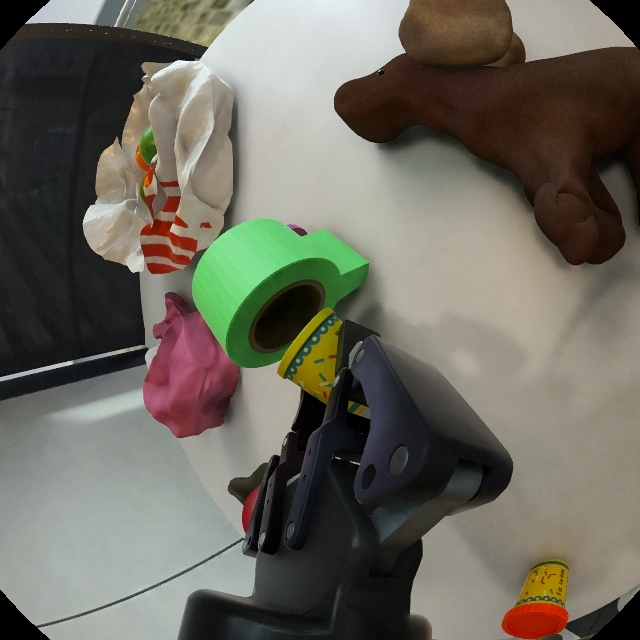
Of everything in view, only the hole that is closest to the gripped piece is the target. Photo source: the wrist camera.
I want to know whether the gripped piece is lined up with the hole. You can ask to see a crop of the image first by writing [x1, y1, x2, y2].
[210, 260, 350, 400]
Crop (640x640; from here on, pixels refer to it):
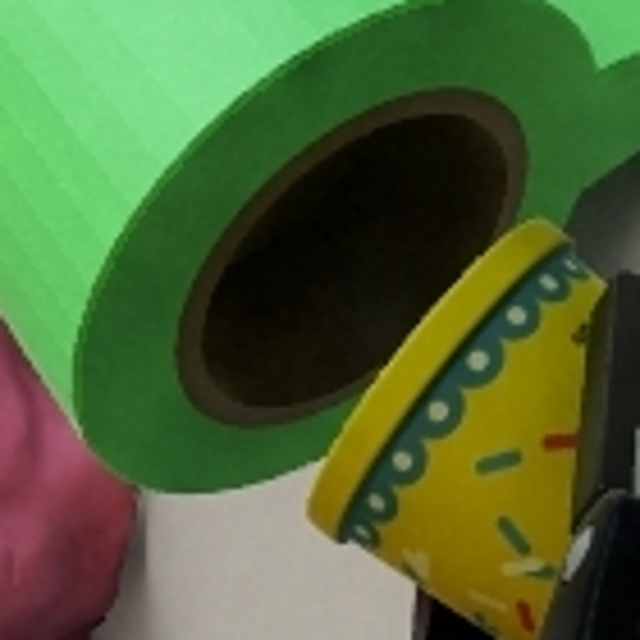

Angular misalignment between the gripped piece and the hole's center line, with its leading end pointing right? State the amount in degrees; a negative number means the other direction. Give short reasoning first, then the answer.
Leading end at (427, 371)
20 mm back along its center line: (558, 472)
If it were straight, that would be at (533, 486)
The difference has a component of 27.8 px right
At about 8.51 px/mm, that's 27.8 / 8.51 = 3.3 mm
Its tail end leans asin(3.3 / 20) = 9° that way, so its leading end points left
Answer: -9

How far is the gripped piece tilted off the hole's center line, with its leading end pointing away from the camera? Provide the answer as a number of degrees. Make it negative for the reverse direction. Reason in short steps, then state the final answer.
If it were straight, the gripped piece would be seen about 65° from end-on
It's seen about 80° from end-on
Its tail end leans 80 - 65 = 15° away from the camera, so its leading end points toward the camera
Answer: -15

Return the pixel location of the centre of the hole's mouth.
(362, 269)

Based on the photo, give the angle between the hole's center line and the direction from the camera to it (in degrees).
59 deg

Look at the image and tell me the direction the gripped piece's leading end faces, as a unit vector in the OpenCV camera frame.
[-0.79, -0.60, 0.17]

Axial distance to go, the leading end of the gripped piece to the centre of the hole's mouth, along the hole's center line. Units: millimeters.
16.9 mm

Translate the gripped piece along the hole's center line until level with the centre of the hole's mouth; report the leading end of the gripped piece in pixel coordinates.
(347, 282)
